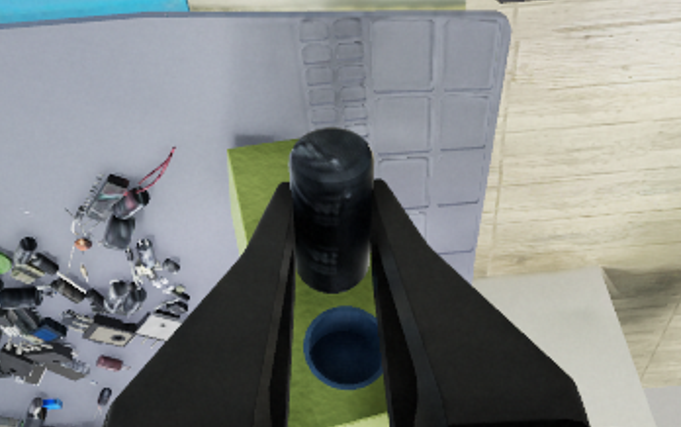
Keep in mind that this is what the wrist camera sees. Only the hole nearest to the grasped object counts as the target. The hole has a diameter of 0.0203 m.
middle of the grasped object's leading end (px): [332, 266]
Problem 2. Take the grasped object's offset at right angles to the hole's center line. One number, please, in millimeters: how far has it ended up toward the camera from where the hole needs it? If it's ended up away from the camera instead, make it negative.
-13 mm
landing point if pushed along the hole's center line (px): [328, 297]
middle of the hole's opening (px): [347, 346]
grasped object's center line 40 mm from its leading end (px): [330, 154]
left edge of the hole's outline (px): [308, 340]
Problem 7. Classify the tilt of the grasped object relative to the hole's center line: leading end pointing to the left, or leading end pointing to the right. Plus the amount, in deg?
right, 5.0°
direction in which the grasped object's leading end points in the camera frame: [-0.02, 0.77, 0.63]
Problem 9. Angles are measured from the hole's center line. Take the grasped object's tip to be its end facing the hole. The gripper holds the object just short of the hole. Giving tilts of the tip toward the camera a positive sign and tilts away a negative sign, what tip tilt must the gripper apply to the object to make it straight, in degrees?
-4.4°
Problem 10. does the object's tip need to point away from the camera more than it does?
yes
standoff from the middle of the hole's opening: 16 mm
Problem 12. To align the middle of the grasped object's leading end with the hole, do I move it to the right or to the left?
right
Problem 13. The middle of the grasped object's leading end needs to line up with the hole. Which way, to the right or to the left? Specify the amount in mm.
right, 7 mm
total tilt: 6.7°
